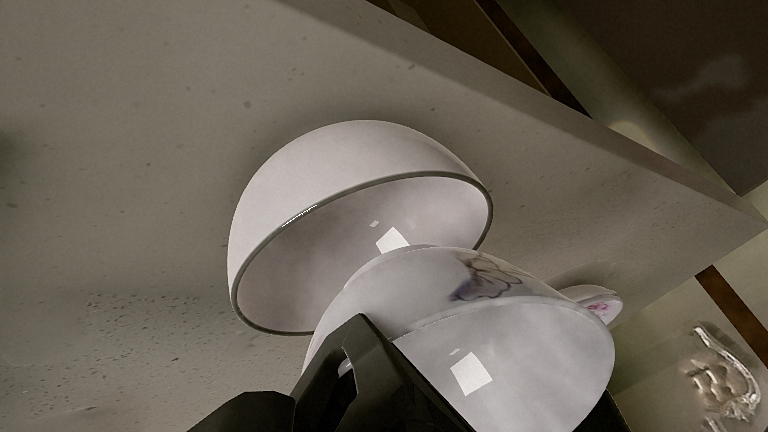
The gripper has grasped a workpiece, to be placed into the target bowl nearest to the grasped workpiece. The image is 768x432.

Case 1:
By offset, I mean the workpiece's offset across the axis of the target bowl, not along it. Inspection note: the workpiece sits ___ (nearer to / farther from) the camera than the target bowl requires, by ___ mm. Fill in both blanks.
Farther from, 14 mm
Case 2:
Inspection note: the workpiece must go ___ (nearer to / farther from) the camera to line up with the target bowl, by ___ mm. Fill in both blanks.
Nearer to, 14 mm
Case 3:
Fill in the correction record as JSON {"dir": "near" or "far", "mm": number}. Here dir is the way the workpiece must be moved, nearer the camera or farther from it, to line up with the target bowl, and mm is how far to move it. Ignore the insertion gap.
{"dir": "near", "mm": 14}
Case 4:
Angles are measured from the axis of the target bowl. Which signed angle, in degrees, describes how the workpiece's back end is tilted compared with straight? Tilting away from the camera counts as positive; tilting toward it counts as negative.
-18°
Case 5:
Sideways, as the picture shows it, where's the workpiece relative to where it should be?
Too far right
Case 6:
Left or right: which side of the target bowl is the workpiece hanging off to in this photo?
right
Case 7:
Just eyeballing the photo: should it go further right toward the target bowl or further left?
It should go further left.
